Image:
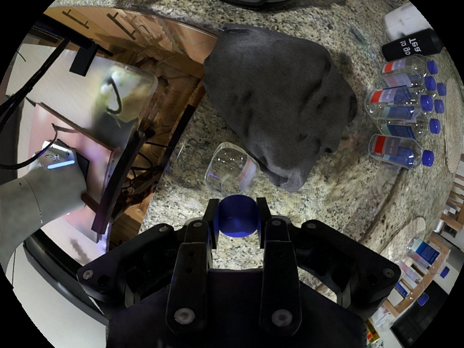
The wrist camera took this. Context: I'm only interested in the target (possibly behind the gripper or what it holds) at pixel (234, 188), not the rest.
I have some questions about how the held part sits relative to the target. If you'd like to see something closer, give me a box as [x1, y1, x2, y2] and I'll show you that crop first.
[200, 140, 300, 240]
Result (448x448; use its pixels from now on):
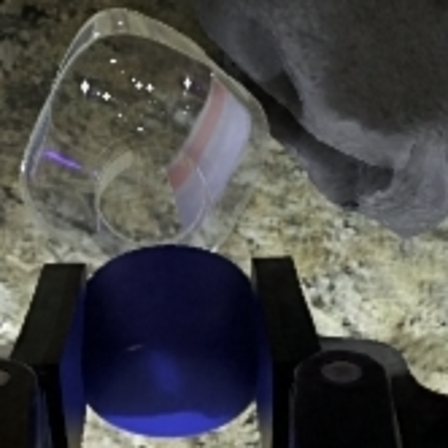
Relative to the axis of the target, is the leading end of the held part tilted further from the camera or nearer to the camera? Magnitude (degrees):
Nearer, 22°
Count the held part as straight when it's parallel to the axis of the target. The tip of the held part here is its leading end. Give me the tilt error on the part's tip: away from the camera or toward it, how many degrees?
Toward the camera, 22°
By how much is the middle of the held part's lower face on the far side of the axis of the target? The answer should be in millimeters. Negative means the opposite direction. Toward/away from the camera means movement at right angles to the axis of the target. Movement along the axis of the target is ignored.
6.2
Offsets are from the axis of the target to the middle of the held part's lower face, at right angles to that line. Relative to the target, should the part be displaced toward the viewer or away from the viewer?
Toward the viewer
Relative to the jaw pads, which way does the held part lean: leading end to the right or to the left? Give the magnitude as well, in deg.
Left, 1°
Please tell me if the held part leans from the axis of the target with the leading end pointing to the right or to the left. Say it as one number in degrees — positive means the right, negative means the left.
6
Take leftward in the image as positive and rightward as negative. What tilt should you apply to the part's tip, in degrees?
6°
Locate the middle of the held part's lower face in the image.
(168, 306)
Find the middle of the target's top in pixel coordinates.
(156, 218)
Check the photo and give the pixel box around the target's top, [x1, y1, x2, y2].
[96, 160, 215, 273]
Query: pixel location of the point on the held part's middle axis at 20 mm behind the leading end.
(170, 398)
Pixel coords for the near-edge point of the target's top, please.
(146, 160)
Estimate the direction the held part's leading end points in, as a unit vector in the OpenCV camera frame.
[0.00, -0.60, 0.80]
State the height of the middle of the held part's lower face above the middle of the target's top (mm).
29.9 mm
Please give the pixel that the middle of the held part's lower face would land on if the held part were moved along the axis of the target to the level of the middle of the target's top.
(158, 246)
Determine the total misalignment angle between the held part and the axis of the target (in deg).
23°
